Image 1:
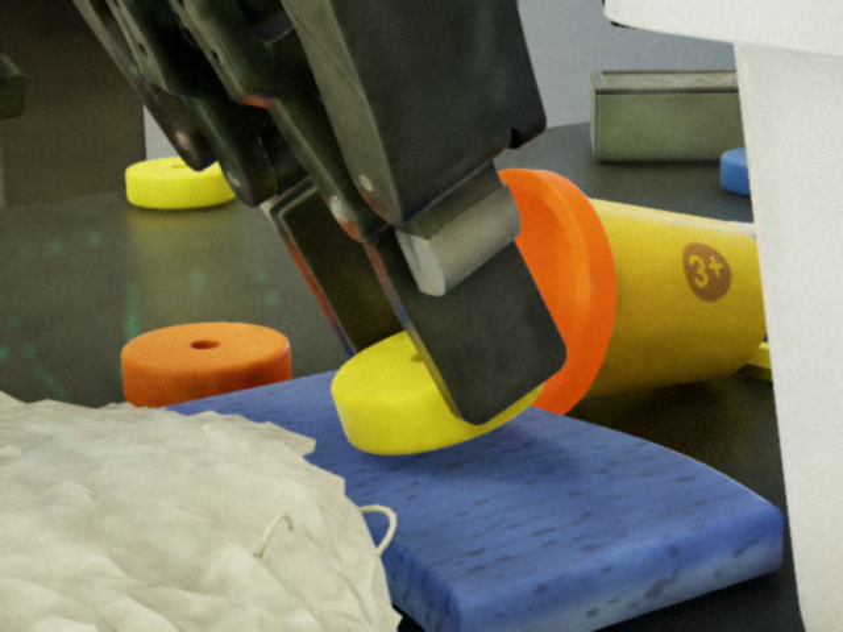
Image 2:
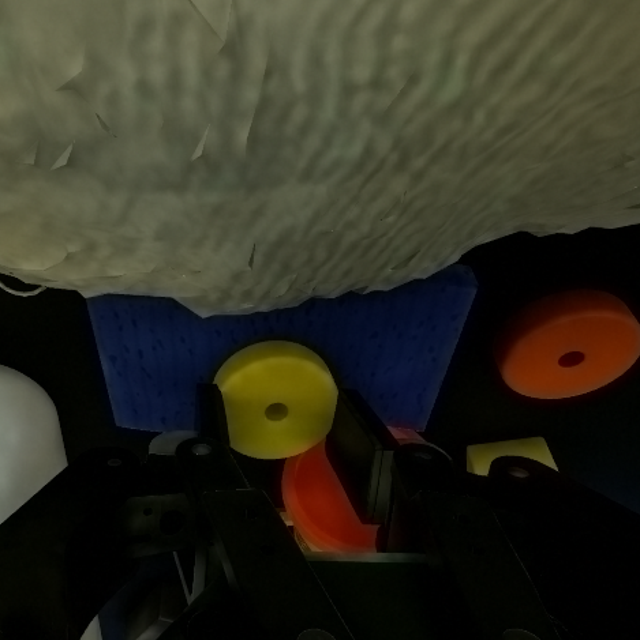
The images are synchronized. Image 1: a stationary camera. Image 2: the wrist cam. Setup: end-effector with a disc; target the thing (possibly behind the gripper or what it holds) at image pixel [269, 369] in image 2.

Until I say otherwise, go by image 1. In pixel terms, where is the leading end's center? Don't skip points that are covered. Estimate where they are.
(446, 409)

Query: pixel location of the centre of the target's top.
(439, 450)

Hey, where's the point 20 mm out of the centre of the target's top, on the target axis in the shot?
(437, 341)

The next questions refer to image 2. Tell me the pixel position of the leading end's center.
(270, 391)

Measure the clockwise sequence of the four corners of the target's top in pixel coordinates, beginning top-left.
(73, 293), (483, 275), (433, 433), (119, 436)

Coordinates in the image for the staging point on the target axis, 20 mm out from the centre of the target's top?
(271, 421)

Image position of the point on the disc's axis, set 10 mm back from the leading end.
(276, 410)

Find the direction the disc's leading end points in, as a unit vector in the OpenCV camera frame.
[-0.02, -0.52, 0.86]

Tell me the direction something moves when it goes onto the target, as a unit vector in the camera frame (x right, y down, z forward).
[0.08, -0.71, 0.70]

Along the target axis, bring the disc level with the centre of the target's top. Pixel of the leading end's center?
(270, 373)

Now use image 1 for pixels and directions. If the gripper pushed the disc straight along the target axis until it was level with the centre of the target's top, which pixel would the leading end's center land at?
(447, 448)

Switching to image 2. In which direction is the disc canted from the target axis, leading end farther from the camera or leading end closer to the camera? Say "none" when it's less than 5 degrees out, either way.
Farther

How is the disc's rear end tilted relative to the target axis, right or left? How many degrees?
8 degrees right

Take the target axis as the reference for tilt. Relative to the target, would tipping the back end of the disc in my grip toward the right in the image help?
No

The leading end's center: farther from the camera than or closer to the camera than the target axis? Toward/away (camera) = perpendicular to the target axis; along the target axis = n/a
Farther

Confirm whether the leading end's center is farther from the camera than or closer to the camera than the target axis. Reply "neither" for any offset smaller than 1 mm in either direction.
Farther
